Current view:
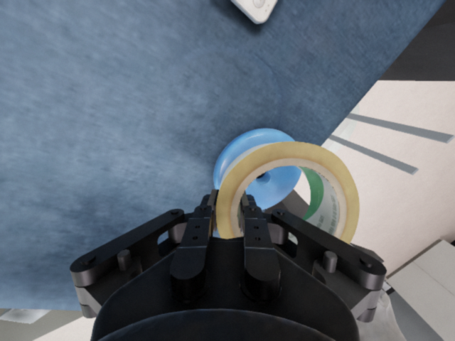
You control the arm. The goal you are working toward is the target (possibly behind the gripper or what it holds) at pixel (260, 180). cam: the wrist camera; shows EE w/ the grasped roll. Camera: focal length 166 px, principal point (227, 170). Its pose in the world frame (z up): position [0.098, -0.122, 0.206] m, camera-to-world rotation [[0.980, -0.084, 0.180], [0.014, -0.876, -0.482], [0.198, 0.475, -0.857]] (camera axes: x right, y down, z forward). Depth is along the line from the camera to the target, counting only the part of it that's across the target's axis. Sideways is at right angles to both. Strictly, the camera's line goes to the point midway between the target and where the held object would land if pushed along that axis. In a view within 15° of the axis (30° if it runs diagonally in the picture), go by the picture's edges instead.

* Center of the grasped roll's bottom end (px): (272, 195)
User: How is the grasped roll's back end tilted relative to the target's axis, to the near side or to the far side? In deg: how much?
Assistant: 23.7° to the near side
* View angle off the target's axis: 39.3°
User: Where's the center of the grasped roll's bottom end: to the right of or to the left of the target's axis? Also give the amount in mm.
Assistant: 0.7 mm right
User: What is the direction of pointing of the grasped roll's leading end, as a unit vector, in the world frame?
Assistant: [0.21, -0.34, -0.92]
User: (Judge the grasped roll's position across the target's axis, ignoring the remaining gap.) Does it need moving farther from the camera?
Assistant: No.
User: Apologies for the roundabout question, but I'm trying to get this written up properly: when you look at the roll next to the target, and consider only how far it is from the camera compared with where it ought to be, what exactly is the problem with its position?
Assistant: It's too far from the camera
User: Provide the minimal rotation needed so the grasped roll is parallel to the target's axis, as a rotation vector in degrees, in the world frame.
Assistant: [20, 12, 0]
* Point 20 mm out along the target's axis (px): (267, 190)
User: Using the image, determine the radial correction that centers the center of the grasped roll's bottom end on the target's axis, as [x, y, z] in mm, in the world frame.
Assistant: [-3.6, 3.9, 0.0]
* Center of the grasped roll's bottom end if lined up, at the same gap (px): (269, 193)
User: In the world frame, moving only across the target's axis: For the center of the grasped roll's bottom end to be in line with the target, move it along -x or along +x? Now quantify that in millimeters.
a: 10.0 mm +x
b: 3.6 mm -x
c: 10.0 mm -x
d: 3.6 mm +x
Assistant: b
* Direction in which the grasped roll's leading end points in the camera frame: [0.02, -0.15, 0.99]
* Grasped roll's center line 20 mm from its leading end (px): (277, 202)
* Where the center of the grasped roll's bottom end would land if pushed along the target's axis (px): (262, 182)
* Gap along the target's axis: 25.4 mm
